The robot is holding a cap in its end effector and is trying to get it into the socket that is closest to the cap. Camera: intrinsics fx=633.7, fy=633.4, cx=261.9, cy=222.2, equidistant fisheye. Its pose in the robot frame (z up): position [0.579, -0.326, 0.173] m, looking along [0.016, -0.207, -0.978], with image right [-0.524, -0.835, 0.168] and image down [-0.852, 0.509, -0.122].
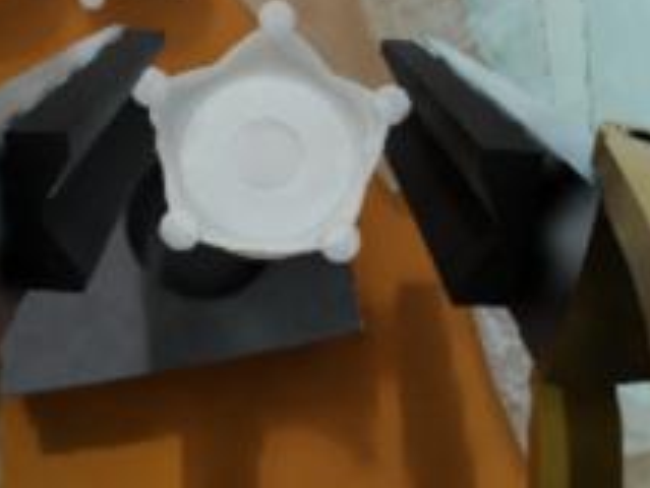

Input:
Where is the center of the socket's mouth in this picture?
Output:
[207, 216]
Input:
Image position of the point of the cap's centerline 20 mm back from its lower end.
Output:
[267, 146]
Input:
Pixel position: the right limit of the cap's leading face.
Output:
[351, 174]
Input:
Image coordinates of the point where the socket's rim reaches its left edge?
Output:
[124, 215]
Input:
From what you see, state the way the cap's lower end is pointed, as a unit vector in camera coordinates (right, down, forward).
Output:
[-0.01, 0.21, 0.98]
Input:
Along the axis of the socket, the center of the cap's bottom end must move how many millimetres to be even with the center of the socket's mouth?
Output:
Unclear when looking along the axis: probably 0 to 16 mm. A look from the side would settle it.
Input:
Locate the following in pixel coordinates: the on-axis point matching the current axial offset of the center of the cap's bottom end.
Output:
[211, 210]
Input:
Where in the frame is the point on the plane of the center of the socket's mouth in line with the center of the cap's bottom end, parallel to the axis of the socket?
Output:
[258, 183]
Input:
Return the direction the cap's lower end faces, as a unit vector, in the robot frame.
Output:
[-0.16, -0.09, -0.98]
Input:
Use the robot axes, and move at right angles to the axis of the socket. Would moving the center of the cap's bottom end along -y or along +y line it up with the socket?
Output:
+y
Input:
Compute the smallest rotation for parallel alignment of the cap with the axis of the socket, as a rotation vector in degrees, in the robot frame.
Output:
[5, -9, 0]
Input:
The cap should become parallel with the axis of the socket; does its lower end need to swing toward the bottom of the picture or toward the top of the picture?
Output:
up
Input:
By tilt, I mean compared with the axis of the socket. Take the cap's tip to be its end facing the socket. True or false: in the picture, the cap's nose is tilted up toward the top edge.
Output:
False
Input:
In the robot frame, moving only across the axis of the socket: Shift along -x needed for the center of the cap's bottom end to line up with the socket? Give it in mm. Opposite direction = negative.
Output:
1
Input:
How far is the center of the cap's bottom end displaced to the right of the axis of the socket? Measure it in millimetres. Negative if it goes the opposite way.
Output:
12
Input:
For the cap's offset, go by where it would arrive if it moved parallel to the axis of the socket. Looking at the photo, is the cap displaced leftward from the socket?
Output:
No
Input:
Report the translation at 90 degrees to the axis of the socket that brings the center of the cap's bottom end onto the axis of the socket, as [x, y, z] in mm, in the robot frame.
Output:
[-0.7, 14.8, 0.0]
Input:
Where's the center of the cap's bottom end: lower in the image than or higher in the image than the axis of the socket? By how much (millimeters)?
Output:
8 mm higher
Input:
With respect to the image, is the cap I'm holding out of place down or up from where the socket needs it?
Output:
up
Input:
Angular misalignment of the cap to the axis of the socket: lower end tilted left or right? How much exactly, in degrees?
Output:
9° right
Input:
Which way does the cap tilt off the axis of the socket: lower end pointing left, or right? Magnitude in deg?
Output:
9° right
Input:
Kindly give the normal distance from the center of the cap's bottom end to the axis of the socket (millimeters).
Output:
15
